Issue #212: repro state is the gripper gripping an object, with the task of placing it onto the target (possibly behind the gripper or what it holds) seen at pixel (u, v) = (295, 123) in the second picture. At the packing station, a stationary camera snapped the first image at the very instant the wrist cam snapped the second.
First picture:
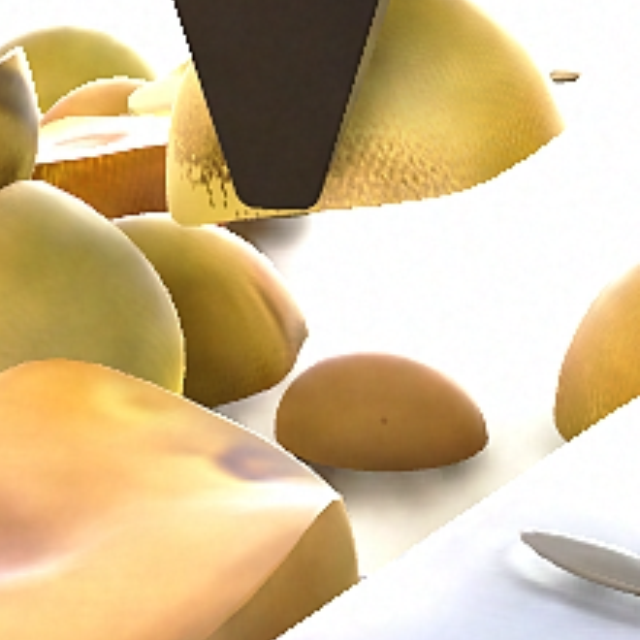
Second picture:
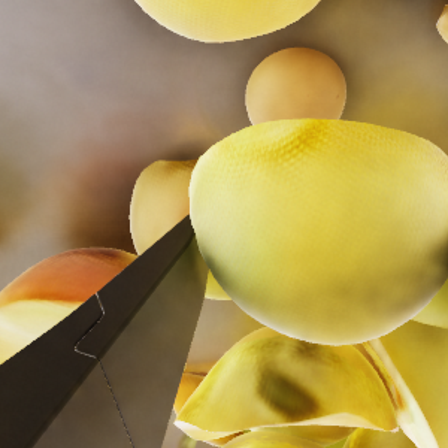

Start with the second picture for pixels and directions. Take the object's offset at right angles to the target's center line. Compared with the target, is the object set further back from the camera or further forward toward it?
Further forward
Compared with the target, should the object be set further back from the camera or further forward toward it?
Further back
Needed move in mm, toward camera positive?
-3.0 mm
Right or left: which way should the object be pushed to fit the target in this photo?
It should be pushed to the left.
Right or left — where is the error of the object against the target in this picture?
Right
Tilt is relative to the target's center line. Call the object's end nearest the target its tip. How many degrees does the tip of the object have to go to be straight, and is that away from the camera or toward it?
7°, away from the camera
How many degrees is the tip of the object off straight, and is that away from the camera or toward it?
7°, toward the camera
